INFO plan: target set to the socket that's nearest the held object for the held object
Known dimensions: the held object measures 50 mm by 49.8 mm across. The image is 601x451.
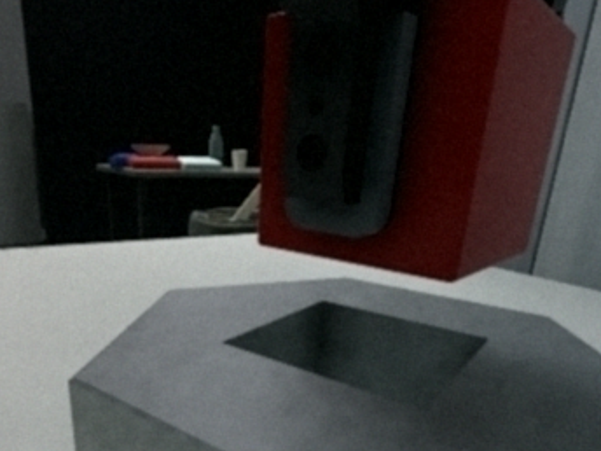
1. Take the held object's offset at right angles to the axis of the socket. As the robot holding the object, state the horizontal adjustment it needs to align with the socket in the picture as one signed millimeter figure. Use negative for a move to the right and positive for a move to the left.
+5.4 mm
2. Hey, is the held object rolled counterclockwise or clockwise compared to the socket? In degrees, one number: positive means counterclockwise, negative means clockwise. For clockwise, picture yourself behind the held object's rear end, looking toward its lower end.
-4.9
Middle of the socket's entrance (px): (360, 340)
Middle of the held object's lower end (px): (393, 250)
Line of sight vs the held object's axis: 80.5°
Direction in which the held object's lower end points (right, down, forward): [-0.04, 0.94, 0.34]
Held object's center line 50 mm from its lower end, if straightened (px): (424, 23)
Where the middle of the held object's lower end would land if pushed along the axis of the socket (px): (381, 338)
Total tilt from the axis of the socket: 0.2°
